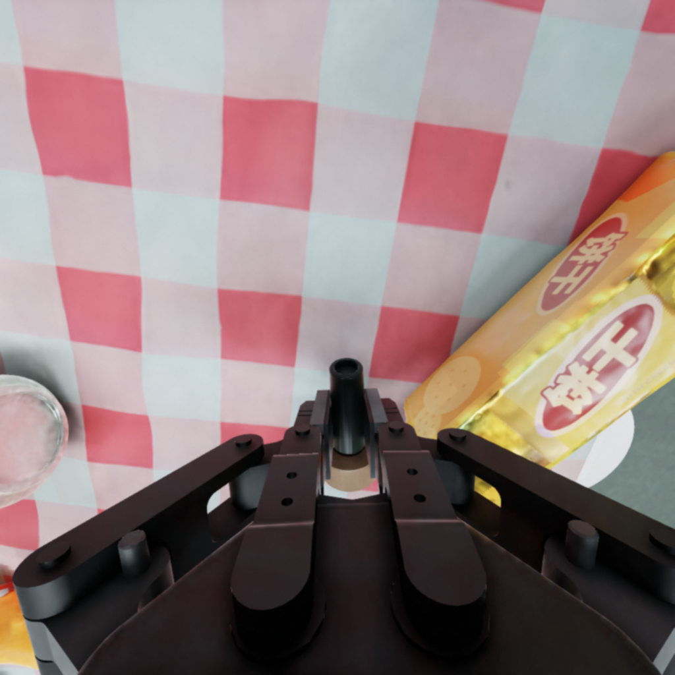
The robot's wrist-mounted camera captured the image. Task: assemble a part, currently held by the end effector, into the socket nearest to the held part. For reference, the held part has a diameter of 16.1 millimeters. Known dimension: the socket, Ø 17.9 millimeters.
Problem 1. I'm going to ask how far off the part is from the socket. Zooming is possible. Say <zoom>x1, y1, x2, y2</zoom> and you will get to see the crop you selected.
<zoom>260, 350, 430, 520</zoom>
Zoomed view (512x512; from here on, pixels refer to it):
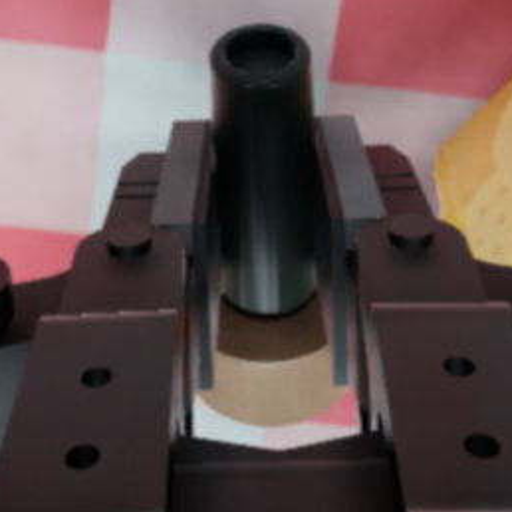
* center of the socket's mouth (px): (267, 272)
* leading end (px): (268, 272)
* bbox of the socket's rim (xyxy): [213, 228, 321, 320]
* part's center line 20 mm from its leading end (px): (264, 179)
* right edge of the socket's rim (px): (321, 270)
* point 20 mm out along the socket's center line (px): (263, 192)
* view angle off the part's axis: 41 degrees
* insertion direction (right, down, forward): [0.05, 0.81, 0.59]
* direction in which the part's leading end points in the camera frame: [0.04, 0.85, 0.52]
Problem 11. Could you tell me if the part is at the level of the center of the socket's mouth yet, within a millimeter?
no
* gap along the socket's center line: 0.0064 m
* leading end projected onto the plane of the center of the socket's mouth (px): (269, 297)
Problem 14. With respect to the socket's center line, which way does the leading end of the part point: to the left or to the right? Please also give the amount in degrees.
0 degrees
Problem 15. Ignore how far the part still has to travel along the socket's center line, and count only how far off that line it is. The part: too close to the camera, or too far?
Too close
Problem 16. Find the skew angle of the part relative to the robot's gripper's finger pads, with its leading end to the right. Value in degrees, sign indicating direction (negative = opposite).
0
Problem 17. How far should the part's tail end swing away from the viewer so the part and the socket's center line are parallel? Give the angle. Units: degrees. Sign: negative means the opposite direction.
-4
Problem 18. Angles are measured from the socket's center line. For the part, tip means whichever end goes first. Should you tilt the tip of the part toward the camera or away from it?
away
